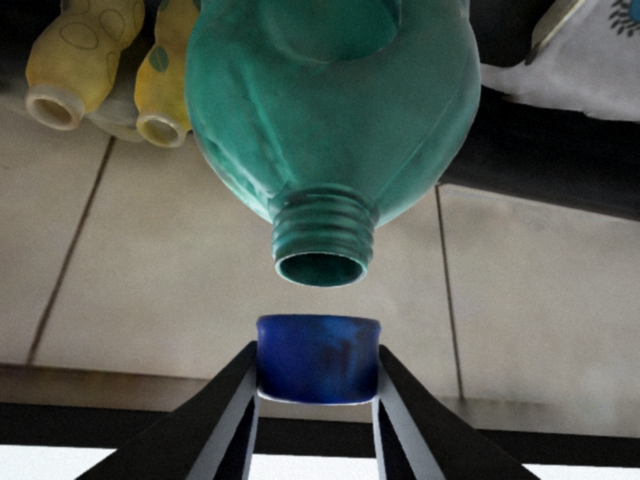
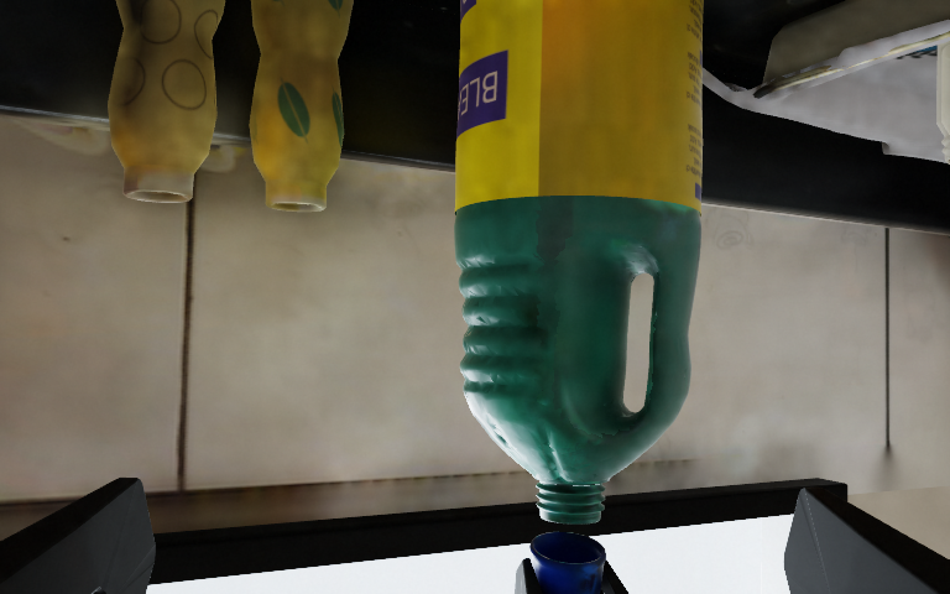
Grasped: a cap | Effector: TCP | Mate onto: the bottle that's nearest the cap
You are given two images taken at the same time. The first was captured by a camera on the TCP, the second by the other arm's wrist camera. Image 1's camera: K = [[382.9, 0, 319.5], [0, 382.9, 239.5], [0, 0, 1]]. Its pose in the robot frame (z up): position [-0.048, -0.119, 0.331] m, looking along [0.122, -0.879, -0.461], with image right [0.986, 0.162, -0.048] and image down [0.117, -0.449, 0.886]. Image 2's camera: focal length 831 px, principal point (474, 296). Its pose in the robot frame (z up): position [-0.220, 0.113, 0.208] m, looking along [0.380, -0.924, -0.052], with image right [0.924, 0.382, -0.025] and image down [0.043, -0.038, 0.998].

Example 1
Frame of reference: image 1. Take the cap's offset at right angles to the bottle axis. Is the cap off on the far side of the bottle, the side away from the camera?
Yes

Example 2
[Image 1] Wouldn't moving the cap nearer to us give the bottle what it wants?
Yes

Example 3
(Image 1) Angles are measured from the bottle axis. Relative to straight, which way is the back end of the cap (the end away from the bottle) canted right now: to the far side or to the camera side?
Far side

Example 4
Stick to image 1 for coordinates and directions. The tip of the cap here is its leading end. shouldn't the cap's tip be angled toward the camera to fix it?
no

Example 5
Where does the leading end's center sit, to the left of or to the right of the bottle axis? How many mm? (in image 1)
right, 0.1 mm
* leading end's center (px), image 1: (319, 320)
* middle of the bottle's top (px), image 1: (321, 271)
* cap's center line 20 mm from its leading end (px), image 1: (316, 396)
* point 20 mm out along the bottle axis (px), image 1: (317, 340)
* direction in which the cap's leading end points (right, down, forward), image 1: [0.04, -0.96, 0.28]
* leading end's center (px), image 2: (567, 547)
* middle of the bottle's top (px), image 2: (570, 517)
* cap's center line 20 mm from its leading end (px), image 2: (564, 588)
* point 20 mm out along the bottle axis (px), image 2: (569, 562)
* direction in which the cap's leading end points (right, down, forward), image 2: [0.06, -0.99, -0.14]
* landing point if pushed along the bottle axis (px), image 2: (568, 516)
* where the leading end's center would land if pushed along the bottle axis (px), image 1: (321, 274)
